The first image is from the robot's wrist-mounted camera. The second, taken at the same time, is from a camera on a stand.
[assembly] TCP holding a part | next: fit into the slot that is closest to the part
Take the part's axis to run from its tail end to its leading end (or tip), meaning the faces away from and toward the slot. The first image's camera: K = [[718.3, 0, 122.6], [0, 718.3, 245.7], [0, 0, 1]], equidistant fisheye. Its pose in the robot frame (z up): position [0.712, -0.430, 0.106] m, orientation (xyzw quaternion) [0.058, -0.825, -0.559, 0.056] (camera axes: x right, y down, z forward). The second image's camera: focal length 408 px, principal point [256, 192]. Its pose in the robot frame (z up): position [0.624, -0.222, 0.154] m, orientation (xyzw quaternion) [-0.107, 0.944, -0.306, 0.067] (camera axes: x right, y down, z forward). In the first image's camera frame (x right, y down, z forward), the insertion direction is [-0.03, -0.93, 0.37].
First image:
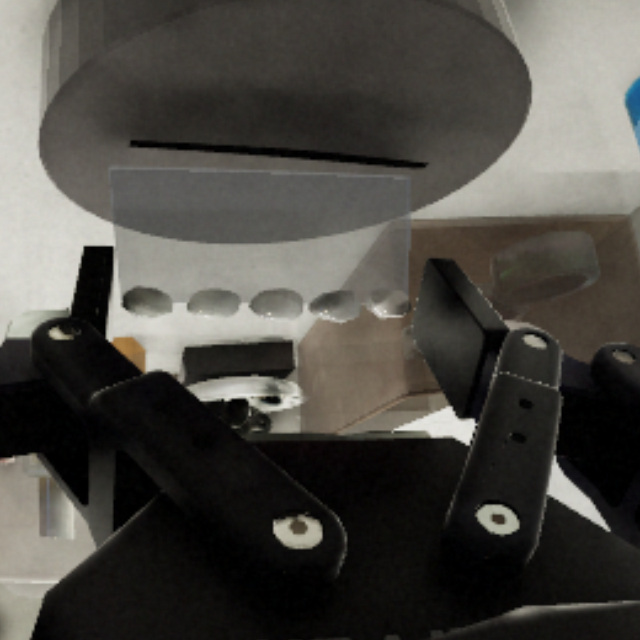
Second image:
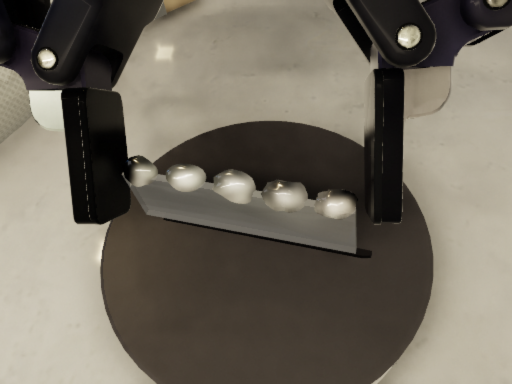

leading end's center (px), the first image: [270, 170]
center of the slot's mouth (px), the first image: [290, 153]
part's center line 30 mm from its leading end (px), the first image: [279, 297]
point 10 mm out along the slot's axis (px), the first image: [296, 191]
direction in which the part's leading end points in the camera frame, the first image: [-0.02, -0.97, 0.23]
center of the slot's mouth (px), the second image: [263, 233]
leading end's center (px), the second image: [247, 230]
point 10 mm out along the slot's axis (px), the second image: [261, 219]
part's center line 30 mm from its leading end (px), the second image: [237, 190]
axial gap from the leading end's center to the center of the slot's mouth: 3.8 mm
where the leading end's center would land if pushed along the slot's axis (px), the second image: [248, 236]
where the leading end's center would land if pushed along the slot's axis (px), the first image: [268, 156]
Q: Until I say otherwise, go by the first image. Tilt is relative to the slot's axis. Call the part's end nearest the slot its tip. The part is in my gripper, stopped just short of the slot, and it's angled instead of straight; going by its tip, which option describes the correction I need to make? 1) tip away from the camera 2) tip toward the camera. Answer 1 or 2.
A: 1
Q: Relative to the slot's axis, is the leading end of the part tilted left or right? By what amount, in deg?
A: right, 2 deg
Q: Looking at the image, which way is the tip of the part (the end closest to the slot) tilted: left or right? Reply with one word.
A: right
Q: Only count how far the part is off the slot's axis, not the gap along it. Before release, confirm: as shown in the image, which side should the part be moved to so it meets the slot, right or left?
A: Right
